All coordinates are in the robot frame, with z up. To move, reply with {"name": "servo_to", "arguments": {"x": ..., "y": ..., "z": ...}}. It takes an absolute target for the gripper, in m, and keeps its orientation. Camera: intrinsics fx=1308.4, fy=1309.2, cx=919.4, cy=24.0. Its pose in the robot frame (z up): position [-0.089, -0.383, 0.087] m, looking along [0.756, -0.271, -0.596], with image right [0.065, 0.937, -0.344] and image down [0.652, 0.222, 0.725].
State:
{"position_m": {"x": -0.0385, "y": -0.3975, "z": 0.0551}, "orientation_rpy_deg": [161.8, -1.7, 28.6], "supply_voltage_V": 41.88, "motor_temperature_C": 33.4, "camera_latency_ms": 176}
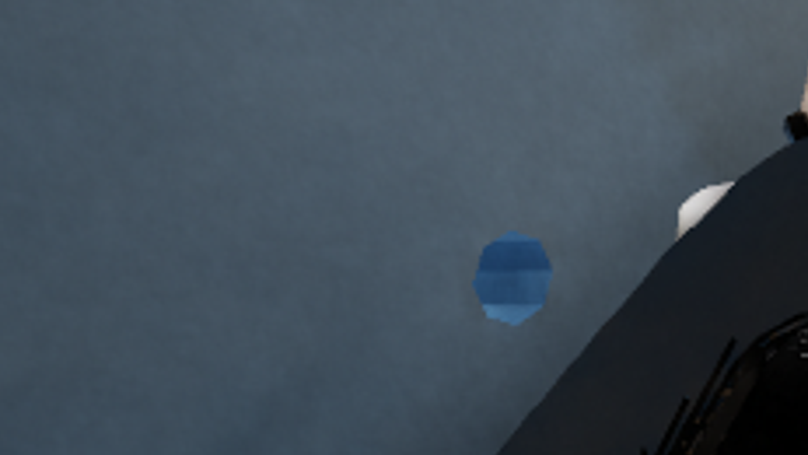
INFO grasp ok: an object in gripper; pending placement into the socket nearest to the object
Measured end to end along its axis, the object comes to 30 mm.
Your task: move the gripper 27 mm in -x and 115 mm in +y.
{"name": "servo_to", "arguments": {"x": -0.0655, "y": -0.2825, "z": 0.0551}}
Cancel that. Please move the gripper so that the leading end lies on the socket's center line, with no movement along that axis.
{"name": "servo_to", "arguments": {"x": -0.0369, "y": -0.3966, "z": 0.0564}}
